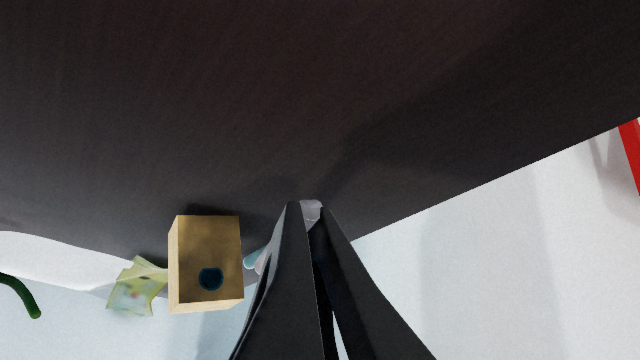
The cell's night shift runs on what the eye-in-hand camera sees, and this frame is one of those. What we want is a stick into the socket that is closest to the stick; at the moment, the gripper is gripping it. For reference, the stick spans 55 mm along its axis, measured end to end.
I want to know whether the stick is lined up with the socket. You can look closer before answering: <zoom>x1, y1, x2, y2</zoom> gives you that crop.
<zoom>170, 210, 300, 340</zoom>
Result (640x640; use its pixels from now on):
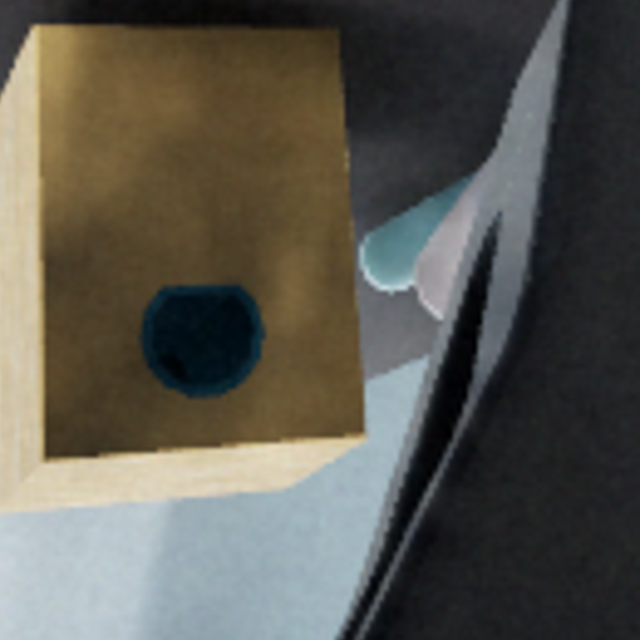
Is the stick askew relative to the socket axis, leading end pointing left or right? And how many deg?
Hard to tell from this view: probably between 28° left and 14° right. A closer look or another angle would help.
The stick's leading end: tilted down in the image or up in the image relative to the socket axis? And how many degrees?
Unclear from this view: somewhere between 4° up and 38° down. I'd look again from closer, or from another side.
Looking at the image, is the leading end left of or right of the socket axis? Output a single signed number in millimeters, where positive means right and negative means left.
+15
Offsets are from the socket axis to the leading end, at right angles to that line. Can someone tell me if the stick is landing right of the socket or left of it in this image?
It's landing right of it.
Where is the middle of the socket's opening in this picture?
(203, 334)
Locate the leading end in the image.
(462, 276)
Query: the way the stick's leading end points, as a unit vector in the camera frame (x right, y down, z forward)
[-0.34, 0.46, 0.82]
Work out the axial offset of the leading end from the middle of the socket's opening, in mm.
23
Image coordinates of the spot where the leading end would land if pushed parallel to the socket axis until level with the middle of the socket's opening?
(378, 338)
